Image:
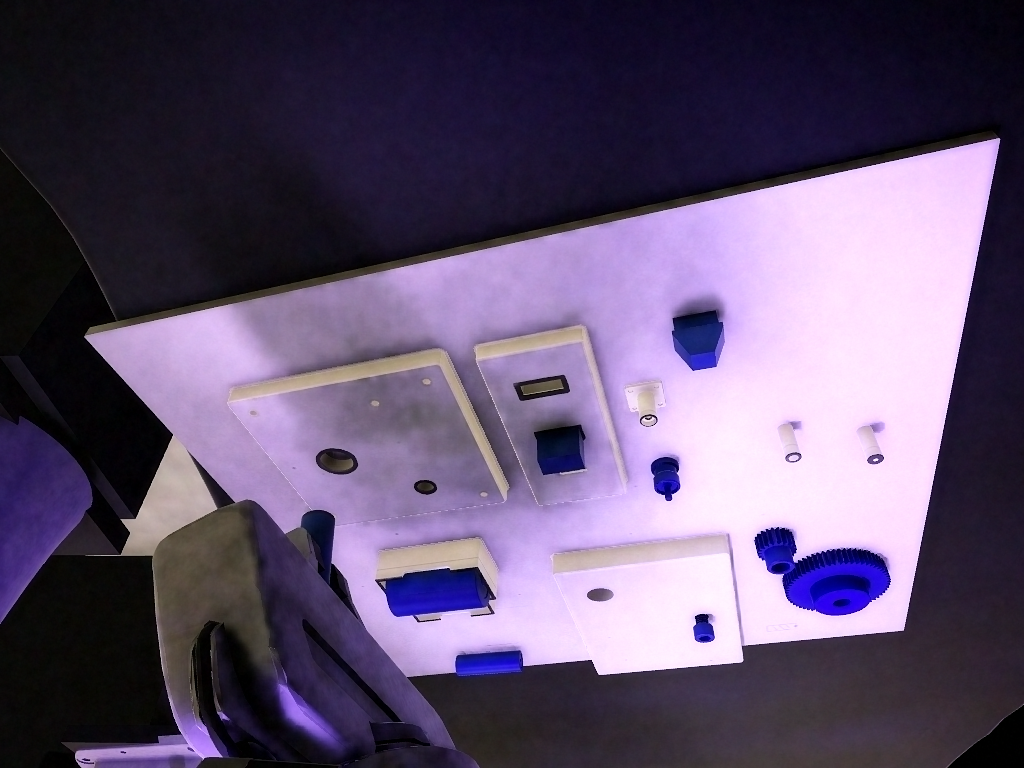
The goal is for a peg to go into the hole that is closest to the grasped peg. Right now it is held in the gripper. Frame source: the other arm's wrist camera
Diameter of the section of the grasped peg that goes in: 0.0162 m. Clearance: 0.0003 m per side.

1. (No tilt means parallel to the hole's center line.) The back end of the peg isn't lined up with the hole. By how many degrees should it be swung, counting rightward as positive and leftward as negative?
-6°

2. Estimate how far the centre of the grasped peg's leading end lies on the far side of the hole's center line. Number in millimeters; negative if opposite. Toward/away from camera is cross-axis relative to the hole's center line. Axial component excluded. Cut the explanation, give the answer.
2

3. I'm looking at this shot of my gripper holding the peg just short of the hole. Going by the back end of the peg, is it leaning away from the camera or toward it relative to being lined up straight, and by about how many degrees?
Toward the camera, 5°

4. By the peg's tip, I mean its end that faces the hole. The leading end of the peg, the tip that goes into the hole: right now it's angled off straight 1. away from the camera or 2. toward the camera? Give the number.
1

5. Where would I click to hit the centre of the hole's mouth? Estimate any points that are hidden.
(336, 461)

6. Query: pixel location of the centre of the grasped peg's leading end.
(318, 519)

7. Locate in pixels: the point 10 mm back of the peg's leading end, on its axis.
(316, 536)

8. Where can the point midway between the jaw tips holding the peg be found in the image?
(308, 556)

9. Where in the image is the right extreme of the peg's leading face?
(335, 521)

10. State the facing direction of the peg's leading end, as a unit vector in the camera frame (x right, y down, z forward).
[-0.09, -0.68, 0.73]

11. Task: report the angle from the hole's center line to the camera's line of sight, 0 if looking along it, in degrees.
53°

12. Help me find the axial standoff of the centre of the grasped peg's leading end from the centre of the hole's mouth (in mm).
35 mm

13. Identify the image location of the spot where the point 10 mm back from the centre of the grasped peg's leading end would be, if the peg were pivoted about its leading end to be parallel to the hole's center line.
(314, 536)
